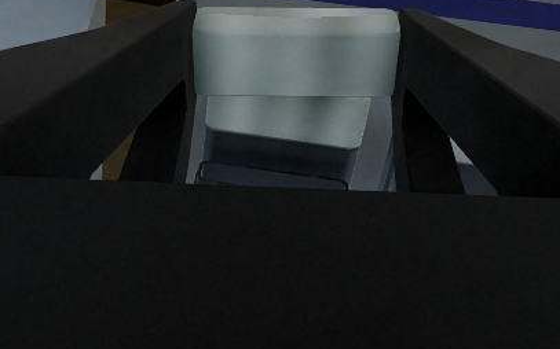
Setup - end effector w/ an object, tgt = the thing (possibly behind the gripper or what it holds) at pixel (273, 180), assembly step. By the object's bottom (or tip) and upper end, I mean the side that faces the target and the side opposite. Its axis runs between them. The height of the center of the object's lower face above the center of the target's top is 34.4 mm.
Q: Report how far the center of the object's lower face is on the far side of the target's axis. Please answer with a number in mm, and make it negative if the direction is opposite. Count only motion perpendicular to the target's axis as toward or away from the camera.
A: -15

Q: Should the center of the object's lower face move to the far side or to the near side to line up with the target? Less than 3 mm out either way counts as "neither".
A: Far side

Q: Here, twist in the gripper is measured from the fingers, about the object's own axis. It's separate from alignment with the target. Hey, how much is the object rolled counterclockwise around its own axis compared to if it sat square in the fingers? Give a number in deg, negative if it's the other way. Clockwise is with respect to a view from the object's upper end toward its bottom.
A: 2

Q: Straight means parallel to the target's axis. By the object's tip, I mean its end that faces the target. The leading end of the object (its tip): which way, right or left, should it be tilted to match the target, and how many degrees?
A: Left, 7°

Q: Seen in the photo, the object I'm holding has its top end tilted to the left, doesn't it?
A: Yes

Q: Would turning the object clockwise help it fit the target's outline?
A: Yes.

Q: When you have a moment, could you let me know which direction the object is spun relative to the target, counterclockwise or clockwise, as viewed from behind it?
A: Counterclockwise

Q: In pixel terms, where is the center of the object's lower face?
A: (294, 83)

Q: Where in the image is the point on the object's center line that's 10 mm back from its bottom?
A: (295, 29)

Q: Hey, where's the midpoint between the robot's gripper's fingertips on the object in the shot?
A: (295, 41)

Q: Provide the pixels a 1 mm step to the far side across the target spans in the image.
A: 3.3

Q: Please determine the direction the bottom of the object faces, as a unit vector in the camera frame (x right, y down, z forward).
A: [-0.01, 0.84, 0.54]

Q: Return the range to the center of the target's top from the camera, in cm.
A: 16.3 cm

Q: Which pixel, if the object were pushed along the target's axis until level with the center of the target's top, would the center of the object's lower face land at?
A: (266, 235)

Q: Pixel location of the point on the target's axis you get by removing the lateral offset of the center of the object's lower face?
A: (299, 34)

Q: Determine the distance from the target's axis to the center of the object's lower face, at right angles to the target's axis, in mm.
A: 15
